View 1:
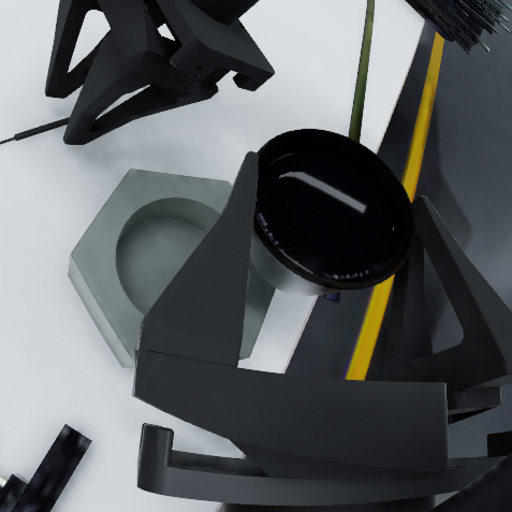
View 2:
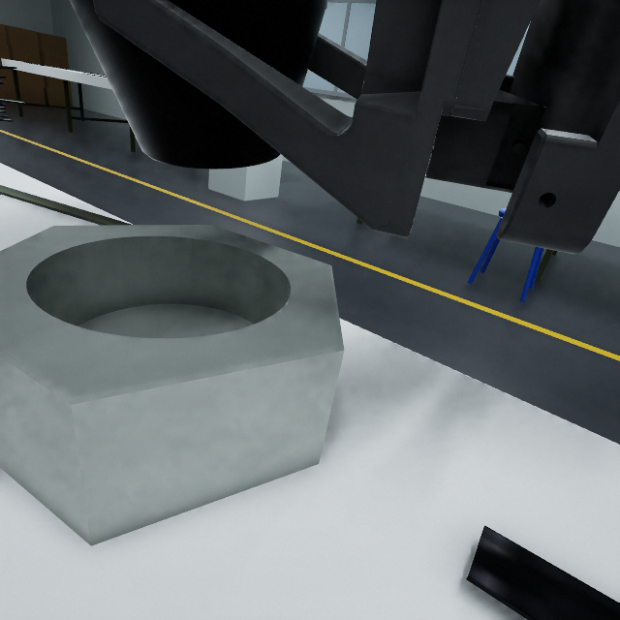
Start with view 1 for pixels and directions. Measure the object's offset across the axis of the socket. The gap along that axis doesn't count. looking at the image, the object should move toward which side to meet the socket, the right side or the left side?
the left side
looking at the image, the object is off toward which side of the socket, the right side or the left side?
the right side
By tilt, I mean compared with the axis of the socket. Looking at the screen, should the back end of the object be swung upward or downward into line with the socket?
downward
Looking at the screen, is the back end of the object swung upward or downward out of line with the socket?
upward
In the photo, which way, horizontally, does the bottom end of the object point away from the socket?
Right
